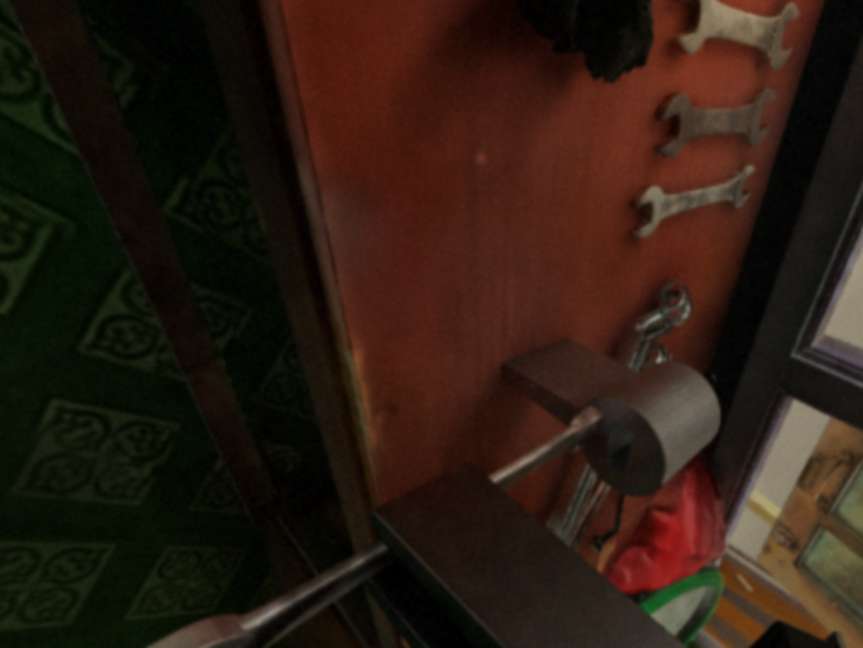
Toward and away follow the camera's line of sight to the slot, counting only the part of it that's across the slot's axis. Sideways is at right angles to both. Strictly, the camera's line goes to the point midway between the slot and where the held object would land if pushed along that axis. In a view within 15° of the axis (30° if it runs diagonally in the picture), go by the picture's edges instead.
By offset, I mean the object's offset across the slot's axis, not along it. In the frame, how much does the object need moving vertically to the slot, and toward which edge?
14.2 mm, toward the bottom edge
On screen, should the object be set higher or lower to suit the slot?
lower
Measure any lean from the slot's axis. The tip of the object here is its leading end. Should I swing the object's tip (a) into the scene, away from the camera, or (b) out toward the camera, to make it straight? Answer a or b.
b
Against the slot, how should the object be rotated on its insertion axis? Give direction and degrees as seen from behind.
Anticlockwise 16°
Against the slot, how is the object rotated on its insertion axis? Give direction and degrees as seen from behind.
Clockwise 16°
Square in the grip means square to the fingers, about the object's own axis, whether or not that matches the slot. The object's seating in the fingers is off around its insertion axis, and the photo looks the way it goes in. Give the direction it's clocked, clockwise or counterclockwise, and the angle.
clockwise, 5°
